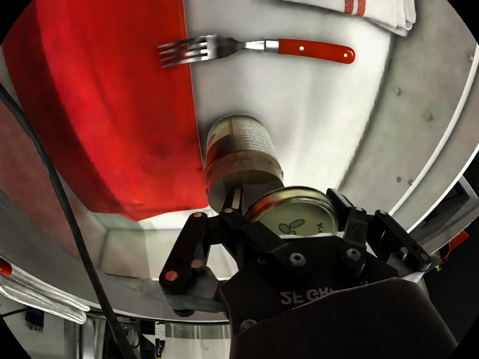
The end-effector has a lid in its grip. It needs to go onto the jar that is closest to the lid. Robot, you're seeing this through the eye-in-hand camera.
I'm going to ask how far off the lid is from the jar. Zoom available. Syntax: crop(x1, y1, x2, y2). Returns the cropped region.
crop(170, 30, 420, 280)
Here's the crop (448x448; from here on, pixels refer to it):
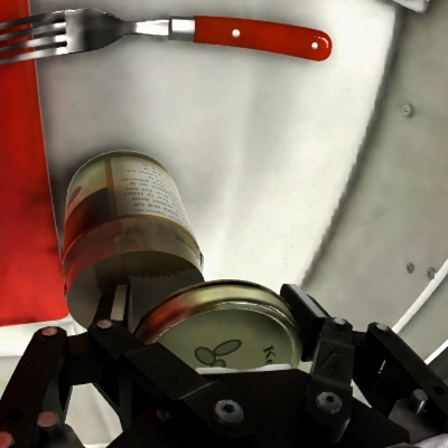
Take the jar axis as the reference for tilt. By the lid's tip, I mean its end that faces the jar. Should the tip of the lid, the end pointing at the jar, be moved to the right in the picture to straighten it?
No
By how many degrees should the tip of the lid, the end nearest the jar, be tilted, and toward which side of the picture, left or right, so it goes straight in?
3° to the left
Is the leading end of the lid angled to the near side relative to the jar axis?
no
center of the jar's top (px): (137, 301)
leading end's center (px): (214, 353)
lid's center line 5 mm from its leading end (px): (216, 361)
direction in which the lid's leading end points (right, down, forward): [0.04, -0.49, 0.87]
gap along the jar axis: 33.6 mm
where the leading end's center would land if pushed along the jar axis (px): (197, 293)
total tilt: 19°
